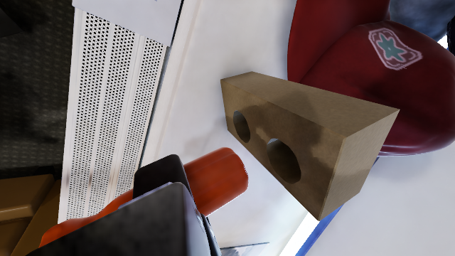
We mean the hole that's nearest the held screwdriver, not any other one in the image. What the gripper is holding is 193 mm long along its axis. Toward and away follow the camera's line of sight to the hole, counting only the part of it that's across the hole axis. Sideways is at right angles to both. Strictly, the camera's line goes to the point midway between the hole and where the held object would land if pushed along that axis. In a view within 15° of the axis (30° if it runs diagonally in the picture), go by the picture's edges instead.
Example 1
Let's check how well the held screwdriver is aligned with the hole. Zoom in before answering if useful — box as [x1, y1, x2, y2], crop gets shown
[170, 40, 340, 210]
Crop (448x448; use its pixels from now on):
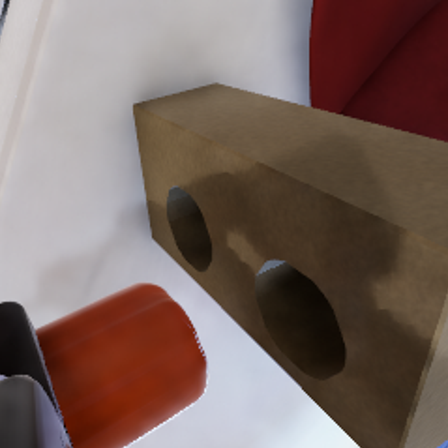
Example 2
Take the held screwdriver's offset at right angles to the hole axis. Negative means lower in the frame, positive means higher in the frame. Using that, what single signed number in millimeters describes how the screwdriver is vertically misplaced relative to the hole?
+8.4 mm
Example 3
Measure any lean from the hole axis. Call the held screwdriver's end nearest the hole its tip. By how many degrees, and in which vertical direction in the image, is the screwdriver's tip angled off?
4° up
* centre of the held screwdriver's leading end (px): (180, 333)
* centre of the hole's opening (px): (294, 319)
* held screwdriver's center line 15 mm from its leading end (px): (122, 365)
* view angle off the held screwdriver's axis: 72 degrees
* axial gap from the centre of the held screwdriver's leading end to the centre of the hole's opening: 28.1 mm
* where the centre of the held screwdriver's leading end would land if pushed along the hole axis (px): (279, 287)
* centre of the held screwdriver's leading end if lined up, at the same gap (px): (195, 369)
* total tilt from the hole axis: 4 degrees
